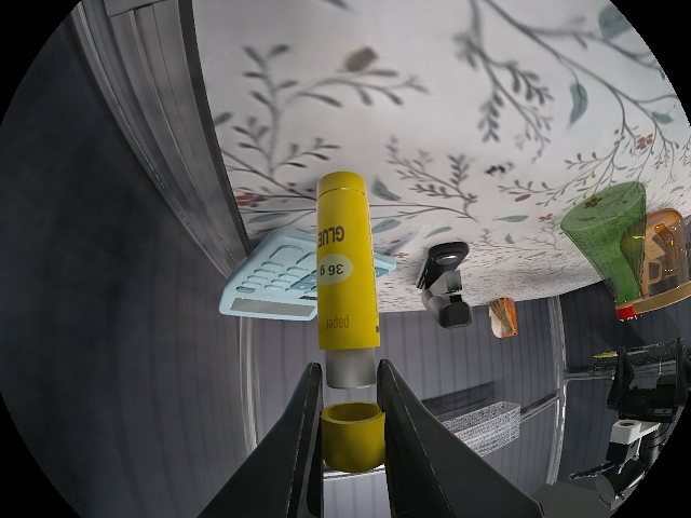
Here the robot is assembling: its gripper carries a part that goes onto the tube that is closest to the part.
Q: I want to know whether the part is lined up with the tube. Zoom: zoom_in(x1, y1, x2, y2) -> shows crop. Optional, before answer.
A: zoom_in(280, 360, 420, 500)
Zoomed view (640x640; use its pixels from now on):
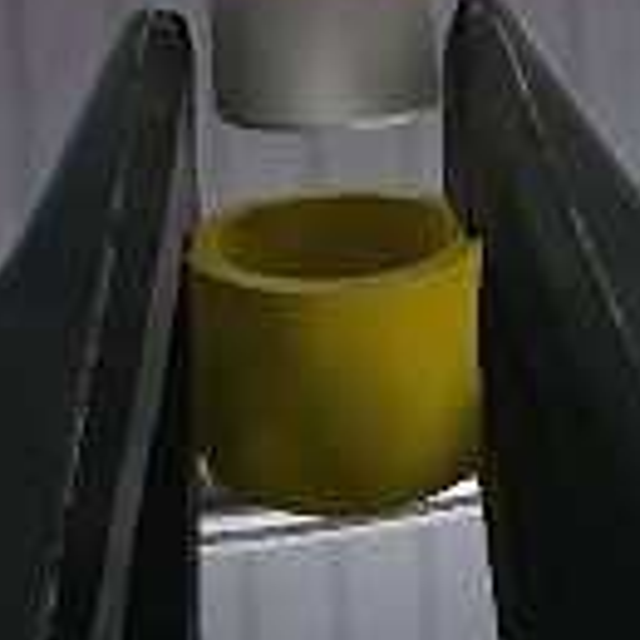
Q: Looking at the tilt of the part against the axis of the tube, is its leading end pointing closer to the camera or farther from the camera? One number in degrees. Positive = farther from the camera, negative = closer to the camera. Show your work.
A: Leading end at (333, 233)
20 mm back along its center line: (346, 427)
If it were straight, that would be at (343, 437)
The difference has a component of 8.4 px farther from the camera
At about 4.45 px/mm, that's 8.4 / 4.45 = 1.9 mm
Its rear end leans asin(1.9 / 20) = 5° that way, so its leading end points closer to the camera
Final answer: -5
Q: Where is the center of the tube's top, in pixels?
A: (327, 114)
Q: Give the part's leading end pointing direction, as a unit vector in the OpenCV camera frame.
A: [-0.06, -0.97, 0.23]
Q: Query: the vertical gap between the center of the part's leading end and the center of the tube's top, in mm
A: 10.2 mm
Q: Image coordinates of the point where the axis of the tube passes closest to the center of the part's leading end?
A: (332, 225)
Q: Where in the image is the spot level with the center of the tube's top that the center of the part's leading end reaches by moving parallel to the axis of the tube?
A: (327, 120)
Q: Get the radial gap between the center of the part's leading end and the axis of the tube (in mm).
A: 3.0 mm
